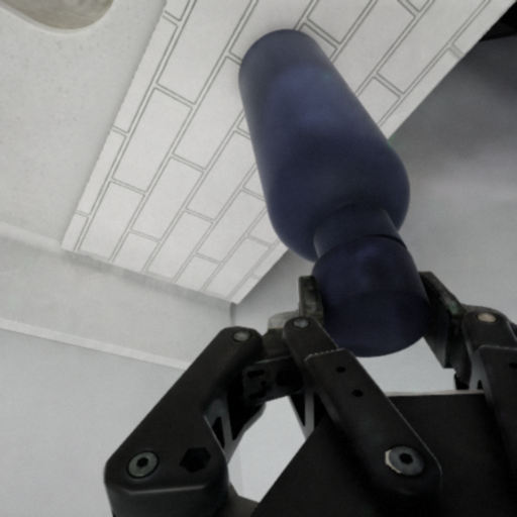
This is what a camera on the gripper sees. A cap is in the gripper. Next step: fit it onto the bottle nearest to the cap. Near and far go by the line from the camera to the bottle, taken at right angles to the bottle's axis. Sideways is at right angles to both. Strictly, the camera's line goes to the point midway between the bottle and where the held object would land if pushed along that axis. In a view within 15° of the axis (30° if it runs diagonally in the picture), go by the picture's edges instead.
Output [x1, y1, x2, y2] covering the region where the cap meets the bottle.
[270, 210, 430, 370]
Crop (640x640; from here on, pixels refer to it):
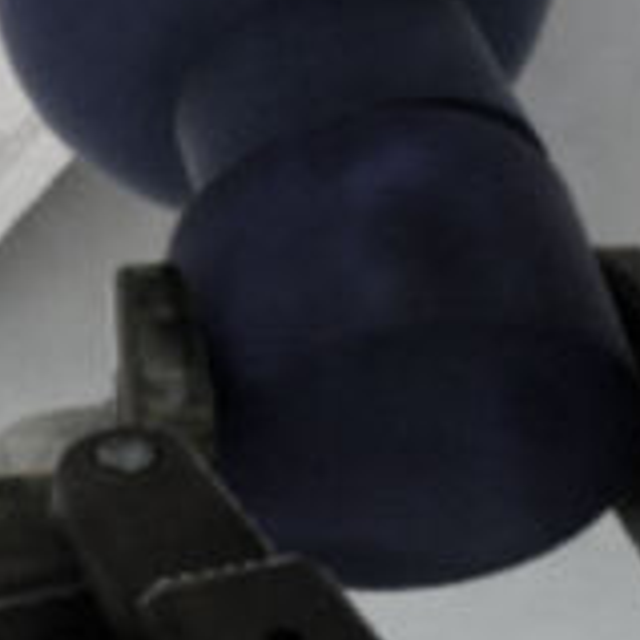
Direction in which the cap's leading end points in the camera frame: [0.02, -0.69, 0.72]
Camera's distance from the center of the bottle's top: 18.0 cm
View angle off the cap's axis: 48°
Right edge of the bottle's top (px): (551, 158)
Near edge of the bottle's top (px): (339, 117)
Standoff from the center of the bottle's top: 5.7 mm
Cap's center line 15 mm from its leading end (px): (391, 366)
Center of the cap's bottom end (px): (365, 256)
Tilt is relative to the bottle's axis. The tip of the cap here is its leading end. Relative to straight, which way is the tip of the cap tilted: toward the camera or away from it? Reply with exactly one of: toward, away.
away
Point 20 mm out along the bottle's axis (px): (448, 369)
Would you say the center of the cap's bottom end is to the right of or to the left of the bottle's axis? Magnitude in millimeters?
Left, 3.1 mm
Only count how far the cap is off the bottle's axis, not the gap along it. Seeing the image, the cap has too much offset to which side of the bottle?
The left
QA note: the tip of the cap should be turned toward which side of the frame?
Left
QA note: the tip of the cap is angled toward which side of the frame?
Right
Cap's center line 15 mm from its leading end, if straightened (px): (412, 367)
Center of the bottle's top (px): (385, 225)
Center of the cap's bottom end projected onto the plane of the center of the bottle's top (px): (349, 217)
